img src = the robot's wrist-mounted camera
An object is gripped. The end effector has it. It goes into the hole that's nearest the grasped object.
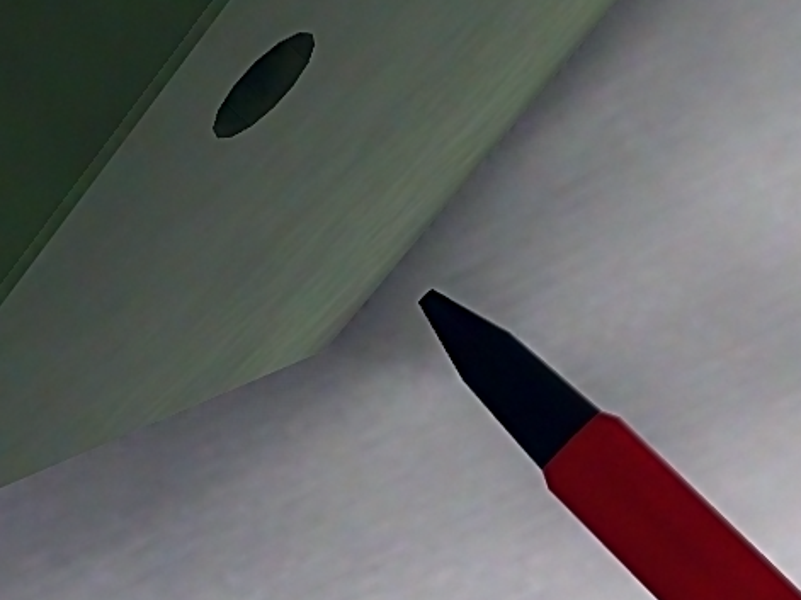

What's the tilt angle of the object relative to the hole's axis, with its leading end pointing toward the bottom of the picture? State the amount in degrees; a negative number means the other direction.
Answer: -2
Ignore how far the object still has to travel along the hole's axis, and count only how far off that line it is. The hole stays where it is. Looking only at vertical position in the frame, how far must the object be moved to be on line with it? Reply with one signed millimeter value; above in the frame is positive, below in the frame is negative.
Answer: +2.6 mm
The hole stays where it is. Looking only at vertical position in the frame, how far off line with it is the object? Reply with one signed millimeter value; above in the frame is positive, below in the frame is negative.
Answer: -2.6 mm
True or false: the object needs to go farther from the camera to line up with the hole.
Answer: True
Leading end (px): (425, 296)
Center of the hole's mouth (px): (264, 86)
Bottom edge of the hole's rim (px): (215, 137)
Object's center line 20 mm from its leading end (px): (669, 537)
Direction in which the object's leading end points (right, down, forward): [-0.71, -0.70, 0.00]
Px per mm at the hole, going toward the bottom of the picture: 16.9
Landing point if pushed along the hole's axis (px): (228, 112)
